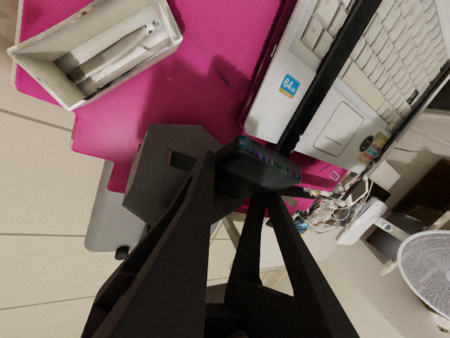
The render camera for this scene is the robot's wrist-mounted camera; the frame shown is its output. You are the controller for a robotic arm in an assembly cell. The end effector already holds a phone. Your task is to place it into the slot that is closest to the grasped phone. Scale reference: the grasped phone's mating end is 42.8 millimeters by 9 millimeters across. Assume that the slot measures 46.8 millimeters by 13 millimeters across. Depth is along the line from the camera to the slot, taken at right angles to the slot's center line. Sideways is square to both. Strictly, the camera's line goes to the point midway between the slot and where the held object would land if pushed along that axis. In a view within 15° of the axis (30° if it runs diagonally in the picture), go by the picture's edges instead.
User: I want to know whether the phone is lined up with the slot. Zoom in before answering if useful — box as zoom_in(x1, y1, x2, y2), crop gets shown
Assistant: zoom_in(150, 100, 310, 260)
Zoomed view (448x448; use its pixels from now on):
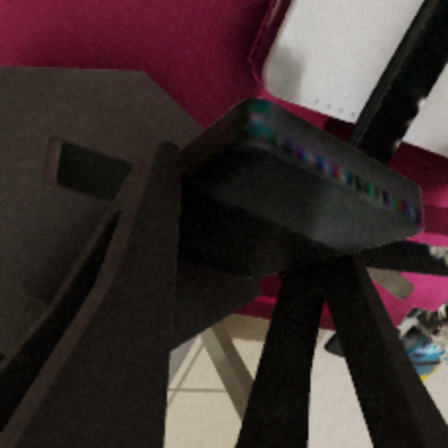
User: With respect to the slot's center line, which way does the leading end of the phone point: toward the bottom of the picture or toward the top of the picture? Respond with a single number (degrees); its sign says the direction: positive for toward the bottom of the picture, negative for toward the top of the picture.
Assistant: -4
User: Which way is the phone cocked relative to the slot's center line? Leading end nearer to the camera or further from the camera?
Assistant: Further
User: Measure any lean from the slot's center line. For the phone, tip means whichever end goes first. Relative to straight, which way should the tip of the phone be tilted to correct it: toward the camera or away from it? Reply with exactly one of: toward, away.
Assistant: toward
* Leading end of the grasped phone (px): (187, 244)
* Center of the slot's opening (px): (141, 188)
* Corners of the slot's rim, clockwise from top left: (61, 141), (207, 192), (210, 229), (55, 183)
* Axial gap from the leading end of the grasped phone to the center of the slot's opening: 5.2 mm
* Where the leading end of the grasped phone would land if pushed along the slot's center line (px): (176, 252)
